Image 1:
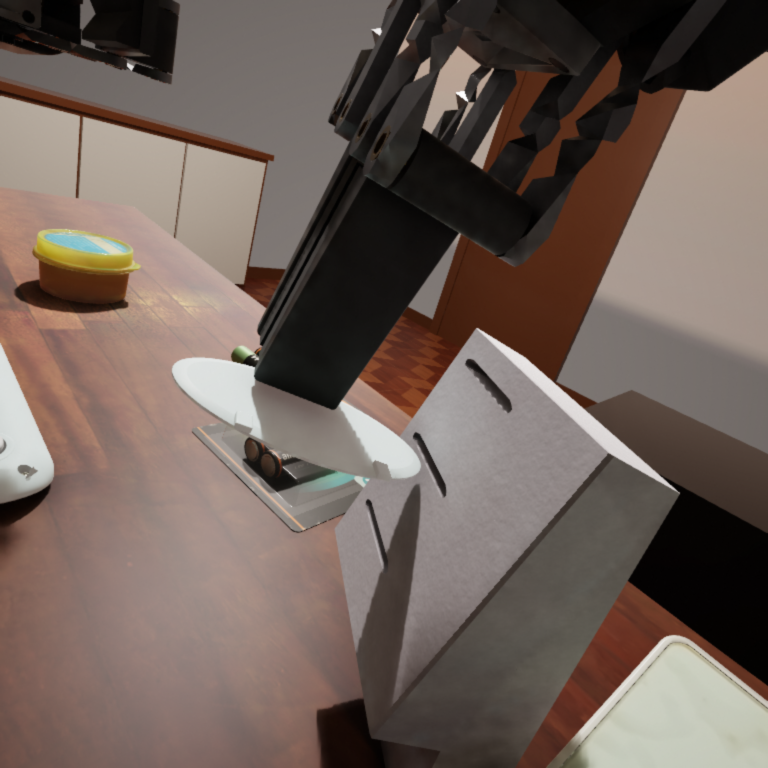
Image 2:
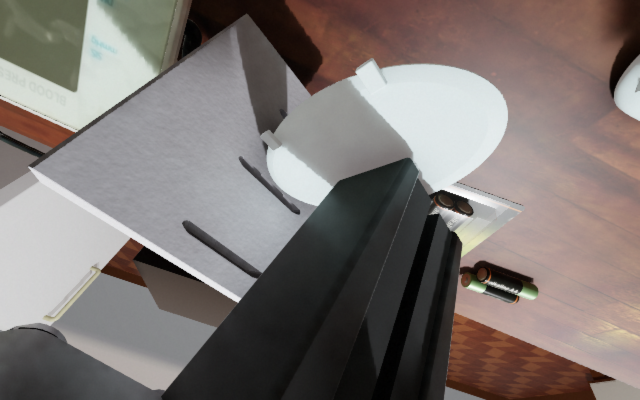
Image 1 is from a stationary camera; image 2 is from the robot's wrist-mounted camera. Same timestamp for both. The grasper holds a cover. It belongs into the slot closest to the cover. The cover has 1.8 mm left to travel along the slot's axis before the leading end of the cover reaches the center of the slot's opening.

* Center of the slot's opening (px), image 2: (271, 187)

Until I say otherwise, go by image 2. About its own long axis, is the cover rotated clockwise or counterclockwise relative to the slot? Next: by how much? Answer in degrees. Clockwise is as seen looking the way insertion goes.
Clockwise, 1°

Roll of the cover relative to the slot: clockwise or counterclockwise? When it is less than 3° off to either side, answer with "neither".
neither
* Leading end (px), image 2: (279, 186)

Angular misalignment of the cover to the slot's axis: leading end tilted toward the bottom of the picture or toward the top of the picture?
Down

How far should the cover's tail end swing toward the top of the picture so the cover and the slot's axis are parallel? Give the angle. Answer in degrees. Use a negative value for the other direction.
-2
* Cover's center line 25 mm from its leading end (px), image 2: (327, 168)
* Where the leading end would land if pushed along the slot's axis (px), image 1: (423, 462)

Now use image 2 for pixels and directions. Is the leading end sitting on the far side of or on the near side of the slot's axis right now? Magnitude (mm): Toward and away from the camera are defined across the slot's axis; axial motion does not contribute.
Far side, 2 mm

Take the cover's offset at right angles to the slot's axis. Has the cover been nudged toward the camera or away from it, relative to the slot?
Away from it
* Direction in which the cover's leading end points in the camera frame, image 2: [-0.68, 0.18, 0.71]
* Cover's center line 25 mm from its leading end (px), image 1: (340, 430)
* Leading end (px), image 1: (418, 460)
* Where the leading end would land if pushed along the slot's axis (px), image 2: (277, 187)
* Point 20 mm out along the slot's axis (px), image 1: (369, 433)
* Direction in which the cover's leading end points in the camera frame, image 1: [0.85, 0.37, 0.38]

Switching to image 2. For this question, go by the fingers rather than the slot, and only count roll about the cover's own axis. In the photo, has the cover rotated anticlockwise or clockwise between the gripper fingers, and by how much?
It has rotated 6° anticlockwise between the fingers.

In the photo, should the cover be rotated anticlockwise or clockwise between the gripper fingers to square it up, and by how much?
It should be rotated 6° clockwise between the fingers.
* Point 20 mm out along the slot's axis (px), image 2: (305, 177)

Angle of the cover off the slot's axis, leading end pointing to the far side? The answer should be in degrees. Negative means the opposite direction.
-3

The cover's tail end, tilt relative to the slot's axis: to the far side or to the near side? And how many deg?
Far side, 3°
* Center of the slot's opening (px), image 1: (428, 461)

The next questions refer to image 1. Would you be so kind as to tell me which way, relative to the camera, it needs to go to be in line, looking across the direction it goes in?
Toward the camera
